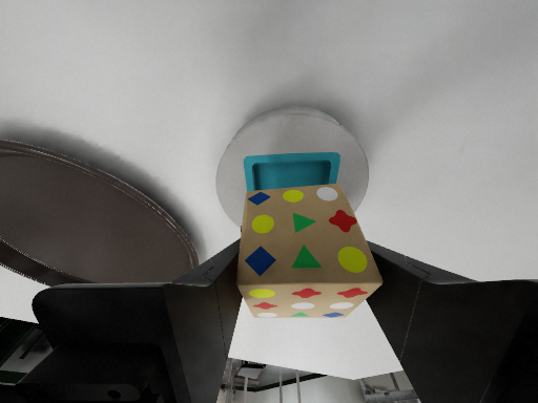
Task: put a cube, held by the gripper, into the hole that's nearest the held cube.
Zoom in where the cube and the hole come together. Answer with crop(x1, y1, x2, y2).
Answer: crop(180, 90, 450, 360)
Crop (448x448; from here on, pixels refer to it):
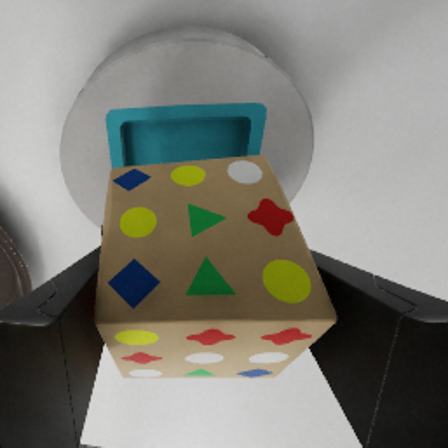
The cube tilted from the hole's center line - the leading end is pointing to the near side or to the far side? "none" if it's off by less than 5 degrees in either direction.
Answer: near side
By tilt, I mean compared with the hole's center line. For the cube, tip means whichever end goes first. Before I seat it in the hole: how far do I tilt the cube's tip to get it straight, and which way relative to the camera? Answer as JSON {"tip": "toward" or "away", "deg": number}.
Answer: {"tip": "away", "deg": 8.4}
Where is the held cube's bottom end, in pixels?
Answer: (187,208)
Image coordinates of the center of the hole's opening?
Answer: (183,173)
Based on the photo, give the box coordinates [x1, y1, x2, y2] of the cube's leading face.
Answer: [109, 152, 265, 248]
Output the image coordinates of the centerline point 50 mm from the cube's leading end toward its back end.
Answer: (202,334)
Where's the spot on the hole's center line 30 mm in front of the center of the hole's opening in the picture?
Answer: (189,215)
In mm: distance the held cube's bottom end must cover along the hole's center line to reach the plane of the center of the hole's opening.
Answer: 25.1 mm
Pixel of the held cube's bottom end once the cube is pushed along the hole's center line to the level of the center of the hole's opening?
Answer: (183,175)
